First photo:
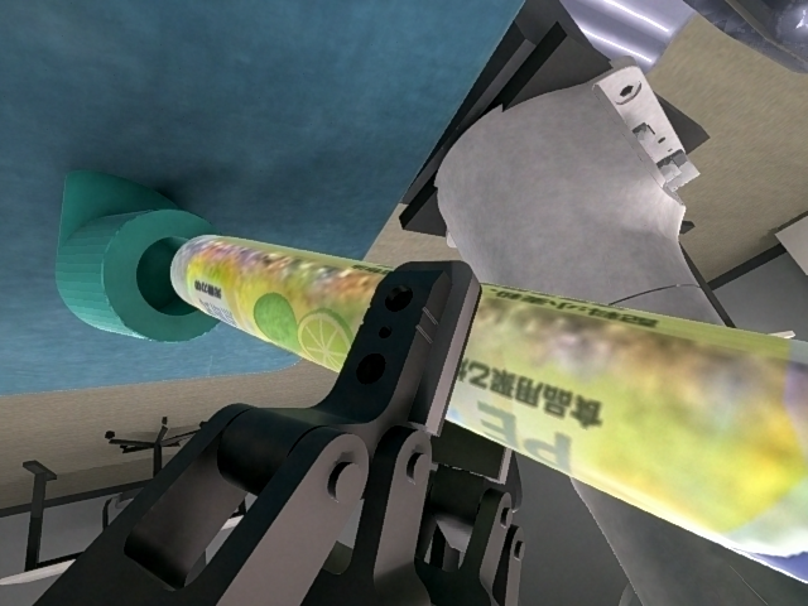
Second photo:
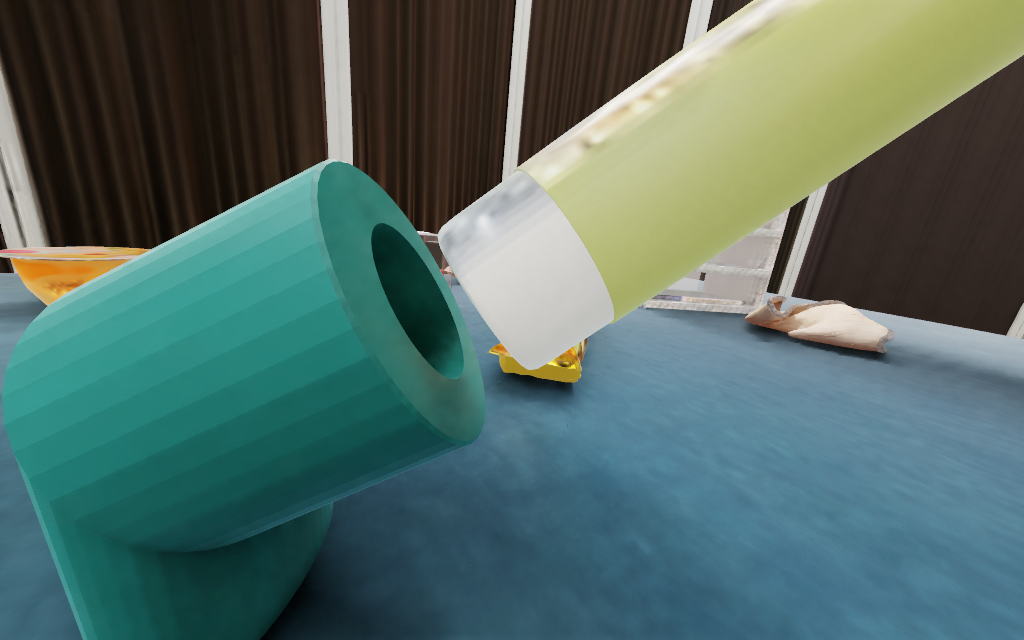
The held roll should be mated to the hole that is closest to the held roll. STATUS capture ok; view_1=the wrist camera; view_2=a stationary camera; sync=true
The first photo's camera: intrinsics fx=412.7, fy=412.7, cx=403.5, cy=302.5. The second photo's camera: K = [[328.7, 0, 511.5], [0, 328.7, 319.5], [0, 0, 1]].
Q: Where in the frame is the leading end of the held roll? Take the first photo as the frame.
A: (207, 271)
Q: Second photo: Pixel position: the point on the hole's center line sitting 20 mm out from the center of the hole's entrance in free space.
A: (503, 266)
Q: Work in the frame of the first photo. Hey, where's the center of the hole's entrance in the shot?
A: (179, 276)
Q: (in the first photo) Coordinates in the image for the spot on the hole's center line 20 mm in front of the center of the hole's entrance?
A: (201, 277)
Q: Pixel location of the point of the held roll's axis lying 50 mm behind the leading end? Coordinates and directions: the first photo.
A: (263, 288)
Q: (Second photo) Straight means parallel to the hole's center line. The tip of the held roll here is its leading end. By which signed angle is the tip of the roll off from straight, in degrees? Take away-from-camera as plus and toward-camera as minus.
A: -2°
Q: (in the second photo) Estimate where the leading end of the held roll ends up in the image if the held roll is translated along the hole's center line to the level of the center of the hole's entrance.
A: (429, 328)
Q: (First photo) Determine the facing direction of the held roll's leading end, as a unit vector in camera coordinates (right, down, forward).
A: [-0.76, -0.19, 0.63]
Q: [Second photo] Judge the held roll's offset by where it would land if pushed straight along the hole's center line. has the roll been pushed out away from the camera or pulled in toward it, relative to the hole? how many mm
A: pulled in toward the camera, 5.3 mm
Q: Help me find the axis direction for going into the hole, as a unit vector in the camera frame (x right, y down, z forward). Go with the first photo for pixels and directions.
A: [-0.83, -0.06, 0.55]
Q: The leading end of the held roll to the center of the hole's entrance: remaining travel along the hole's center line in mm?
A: 13.0 mm
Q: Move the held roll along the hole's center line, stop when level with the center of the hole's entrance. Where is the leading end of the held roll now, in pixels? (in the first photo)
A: (193, 270)
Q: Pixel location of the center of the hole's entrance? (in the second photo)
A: (425, 302)
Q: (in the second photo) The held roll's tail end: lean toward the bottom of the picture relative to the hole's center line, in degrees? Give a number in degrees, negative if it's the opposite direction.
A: -9
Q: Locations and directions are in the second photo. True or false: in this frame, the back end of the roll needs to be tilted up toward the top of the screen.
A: False
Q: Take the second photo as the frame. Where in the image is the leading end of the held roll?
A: (483, 303)
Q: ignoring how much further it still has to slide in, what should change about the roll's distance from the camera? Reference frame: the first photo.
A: make it closer
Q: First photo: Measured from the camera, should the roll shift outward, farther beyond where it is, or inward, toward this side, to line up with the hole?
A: Inward
